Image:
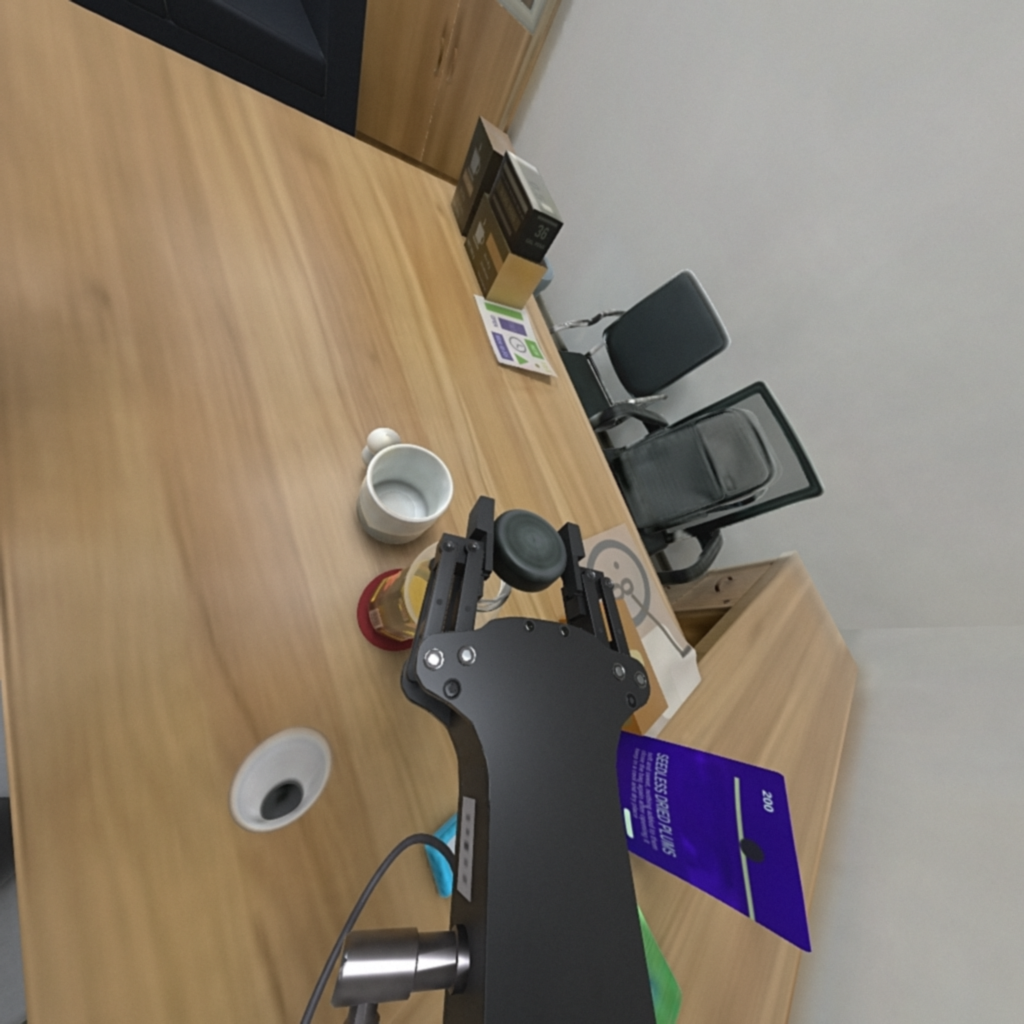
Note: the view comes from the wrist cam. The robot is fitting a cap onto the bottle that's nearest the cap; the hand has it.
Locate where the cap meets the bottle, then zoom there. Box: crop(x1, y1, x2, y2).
crop(440, 470, 600, 630)
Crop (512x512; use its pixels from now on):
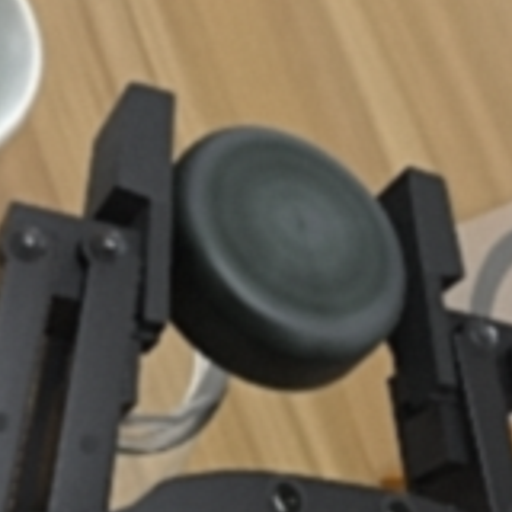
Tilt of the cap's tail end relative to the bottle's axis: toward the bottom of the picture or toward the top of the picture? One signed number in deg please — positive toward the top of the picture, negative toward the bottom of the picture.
17
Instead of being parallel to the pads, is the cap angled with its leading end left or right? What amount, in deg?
1° left
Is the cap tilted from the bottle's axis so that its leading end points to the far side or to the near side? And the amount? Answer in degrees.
7° to the near side
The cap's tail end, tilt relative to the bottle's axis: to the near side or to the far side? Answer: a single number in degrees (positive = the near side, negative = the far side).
-7
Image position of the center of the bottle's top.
(160, 327)
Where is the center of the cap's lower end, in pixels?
(258, 269)
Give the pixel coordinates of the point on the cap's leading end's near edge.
(155, 304)
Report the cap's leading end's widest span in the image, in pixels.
269
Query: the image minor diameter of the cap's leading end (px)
188
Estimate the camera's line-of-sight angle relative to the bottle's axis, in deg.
29
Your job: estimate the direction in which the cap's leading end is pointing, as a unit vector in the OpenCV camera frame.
[-0.48, 0.60, 0.64]
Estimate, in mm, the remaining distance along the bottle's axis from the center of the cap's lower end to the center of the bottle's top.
37.2 mm
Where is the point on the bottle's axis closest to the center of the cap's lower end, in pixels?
(269, 285)
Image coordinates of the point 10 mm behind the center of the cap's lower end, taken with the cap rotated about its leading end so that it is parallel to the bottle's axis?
(294, 254)
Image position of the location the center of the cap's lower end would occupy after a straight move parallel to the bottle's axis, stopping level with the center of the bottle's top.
(150, 314)
